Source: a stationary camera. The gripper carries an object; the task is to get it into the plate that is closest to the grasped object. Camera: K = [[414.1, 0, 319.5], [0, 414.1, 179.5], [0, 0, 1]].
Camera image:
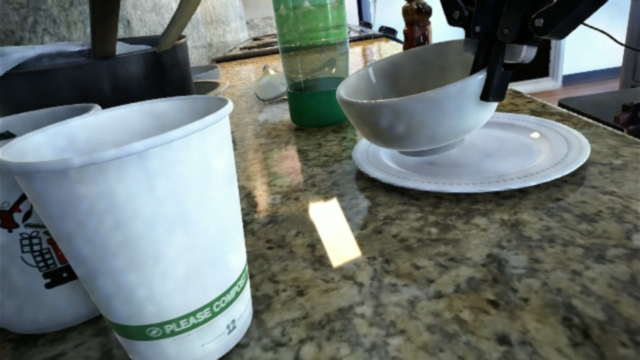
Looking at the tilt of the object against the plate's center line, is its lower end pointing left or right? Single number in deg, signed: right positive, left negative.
8
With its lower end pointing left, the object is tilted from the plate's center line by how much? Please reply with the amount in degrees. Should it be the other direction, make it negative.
-8
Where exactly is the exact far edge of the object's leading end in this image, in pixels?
x=431, y=125
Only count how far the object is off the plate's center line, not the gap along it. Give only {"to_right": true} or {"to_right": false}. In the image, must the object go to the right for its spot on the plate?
{"to_right": true}
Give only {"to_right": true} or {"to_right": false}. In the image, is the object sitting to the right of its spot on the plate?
{"to_right": false}
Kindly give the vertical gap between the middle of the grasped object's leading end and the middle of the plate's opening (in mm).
11.0
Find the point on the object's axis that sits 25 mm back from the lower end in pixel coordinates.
x=425, y=112
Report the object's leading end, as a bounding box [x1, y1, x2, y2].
[395, 123, 469, 157]
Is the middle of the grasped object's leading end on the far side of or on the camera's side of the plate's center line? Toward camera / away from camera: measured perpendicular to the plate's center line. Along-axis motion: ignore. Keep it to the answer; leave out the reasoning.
Camera's side
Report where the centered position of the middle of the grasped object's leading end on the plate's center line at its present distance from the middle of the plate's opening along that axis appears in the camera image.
x=466, y=131
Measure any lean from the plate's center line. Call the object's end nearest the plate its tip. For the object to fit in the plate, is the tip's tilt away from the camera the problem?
Yes
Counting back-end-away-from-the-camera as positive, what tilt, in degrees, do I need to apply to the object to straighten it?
6 degrees
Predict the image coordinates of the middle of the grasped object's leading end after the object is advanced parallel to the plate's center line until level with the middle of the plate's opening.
x=431, y=151
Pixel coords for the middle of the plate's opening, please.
x=466, y=143
